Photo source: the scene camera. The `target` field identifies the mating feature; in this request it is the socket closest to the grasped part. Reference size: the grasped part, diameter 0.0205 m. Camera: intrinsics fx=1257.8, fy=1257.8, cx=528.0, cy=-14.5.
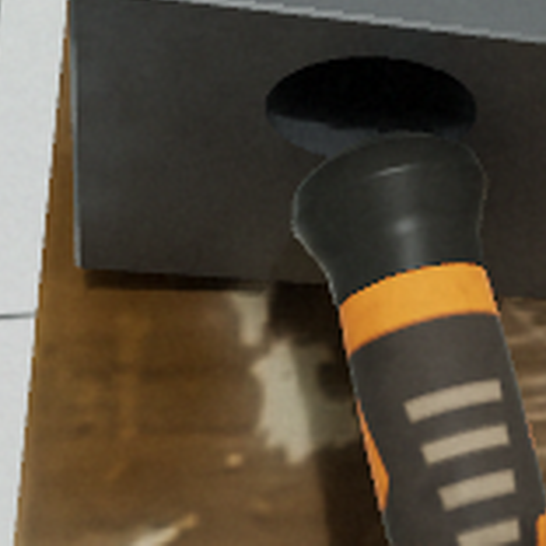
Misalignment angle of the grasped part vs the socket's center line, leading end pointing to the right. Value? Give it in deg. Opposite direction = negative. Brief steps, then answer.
Leading end at (377, 146)
30 mm back along its center line: (446, 431)
If it were straight, that would be at (368, 435)
The difference has a component of 79.4 px to the right
At about 10.7 px/mm, that's 79.4 / 10.7 = 7.4 mm
Its back end leans asin(7.4 / 30) = 14° that way, so its leading end points to the left
Answer: -14

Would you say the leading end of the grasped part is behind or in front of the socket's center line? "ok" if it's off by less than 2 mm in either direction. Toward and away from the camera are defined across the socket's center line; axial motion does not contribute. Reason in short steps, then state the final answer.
Leading end at (377, 146), socket at (372, 112)
Gap along the axis ≈ 1.2 mm
Pushed straight in, it lands at (377, 136)
Its miss has a component of 23.5 px away from the viewer
Scale that way ≈ 4.66 px/mm
Offset = 23.5 / 4.66 = 5.0 mm
Answer: behind

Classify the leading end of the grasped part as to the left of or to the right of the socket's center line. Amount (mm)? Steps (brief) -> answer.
Leading end at (377, 146), socket at (372, 112)
Gap along the axis ≈ 1.2 mm
Pushed straight in, it lands at (377, 136)
Its miss has a component of 6.4 px to the right
Scale that way ≈ 9.58 px/mm
Offset = 6.4 / 9.58 = 0.7 mm
Answer: right, 0.7 mm

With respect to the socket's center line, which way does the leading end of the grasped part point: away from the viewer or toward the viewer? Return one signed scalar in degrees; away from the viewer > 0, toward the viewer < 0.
-5
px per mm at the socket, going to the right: 9.7
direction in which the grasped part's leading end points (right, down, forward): [-0.28, -0.84, 0.46]
